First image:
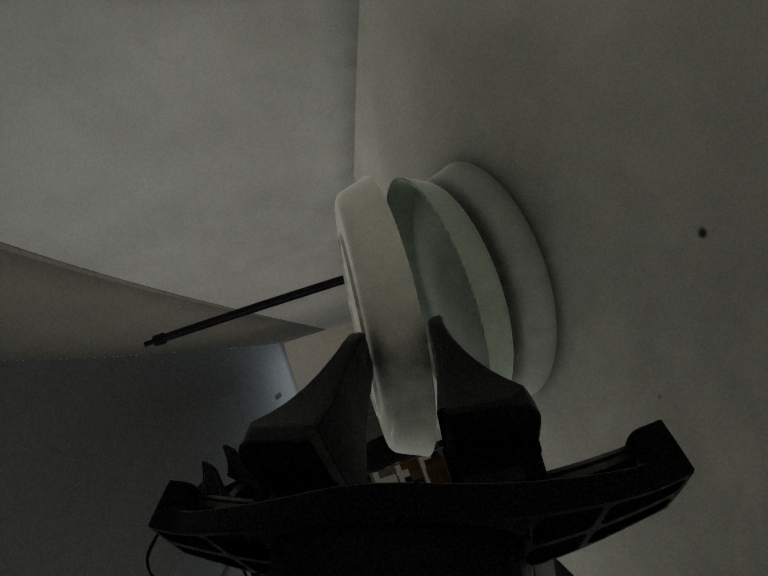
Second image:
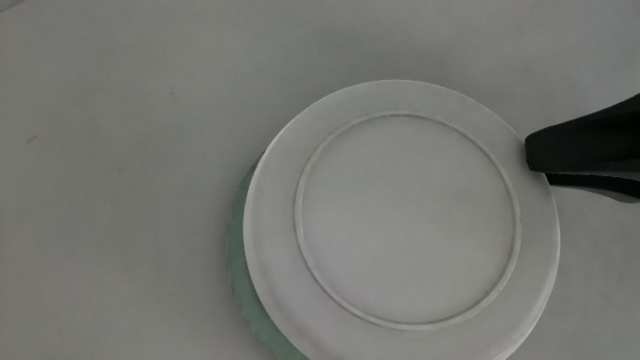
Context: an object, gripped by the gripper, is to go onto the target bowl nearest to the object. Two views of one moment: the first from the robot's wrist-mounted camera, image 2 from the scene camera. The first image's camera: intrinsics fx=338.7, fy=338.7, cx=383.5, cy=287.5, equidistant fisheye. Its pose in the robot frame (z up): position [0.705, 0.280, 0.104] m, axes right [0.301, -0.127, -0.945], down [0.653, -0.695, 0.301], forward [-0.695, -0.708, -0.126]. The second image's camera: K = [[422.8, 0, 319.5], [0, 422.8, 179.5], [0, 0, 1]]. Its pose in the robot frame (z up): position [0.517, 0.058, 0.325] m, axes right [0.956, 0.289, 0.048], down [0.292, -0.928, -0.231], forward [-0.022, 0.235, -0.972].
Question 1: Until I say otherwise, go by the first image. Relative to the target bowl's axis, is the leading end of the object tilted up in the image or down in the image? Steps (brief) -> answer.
Leading end at (390, 317)
20 mm back along its center line: (360, 324)
If it were straight, that would be at (361, 327)
The difference has a component of 3.1 px up in the image
At about 1.53 px/mm, that's 3.1 / 1.53 = 2.0 mm
Its back end leans asin(2.0 / 20) = 6° that way, so its leading end points down in the image
Answer: Down
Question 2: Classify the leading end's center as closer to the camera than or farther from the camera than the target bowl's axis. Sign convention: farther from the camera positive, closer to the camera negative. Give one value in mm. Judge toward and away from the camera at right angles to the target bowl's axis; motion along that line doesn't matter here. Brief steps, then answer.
Leading end at (390, 317), target bowl at (427, 304)
Gap along the axis ≈ 31.4 mm
Pushed straight on, it lands at (433, 303)
Its miss has a component of 5.9 px closer to the camera
Scale that way ≈ 0.34 px/mm
Offset = 5.9 / 0.34 = 17.4 mm
Answer: -17.4
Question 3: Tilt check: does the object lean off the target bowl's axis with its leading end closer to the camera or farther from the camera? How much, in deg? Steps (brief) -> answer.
If it were straight, the object would be seen about 83° from end-on
It's seen about 82° from end-on
Its back end leans 83 - 82 = 1° closer to the camera, so its leading end points farther from the camera
Answer: 1° farther
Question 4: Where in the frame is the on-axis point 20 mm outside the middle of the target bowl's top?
(402, 312)
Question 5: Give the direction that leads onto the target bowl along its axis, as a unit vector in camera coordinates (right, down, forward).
[0.95, -0.30, 0.13]
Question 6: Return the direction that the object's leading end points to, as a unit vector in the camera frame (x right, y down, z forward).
[0.97, -0.20, 0.14]
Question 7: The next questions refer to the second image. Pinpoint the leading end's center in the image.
(399, 220)
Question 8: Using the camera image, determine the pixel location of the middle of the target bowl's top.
(366, 240)
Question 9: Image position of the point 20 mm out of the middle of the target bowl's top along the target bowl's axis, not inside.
(371, 237)
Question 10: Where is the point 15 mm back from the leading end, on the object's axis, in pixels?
(404, 214)
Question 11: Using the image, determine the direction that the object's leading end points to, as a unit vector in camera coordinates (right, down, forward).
[-0.01, 0.32, 0.95]
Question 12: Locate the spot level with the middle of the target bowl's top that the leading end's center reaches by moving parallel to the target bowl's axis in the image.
(388, 227)
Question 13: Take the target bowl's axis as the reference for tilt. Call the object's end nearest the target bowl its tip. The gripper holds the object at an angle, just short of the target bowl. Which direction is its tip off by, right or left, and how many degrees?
Right, 2 degrees
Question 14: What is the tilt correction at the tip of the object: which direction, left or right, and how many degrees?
Left, 2°
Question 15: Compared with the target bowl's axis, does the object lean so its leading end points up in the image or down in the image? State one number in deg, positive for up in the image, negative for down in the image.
-6
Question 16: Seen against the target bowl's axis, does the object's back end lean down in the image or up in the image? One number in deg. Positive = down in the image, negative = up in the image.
-6
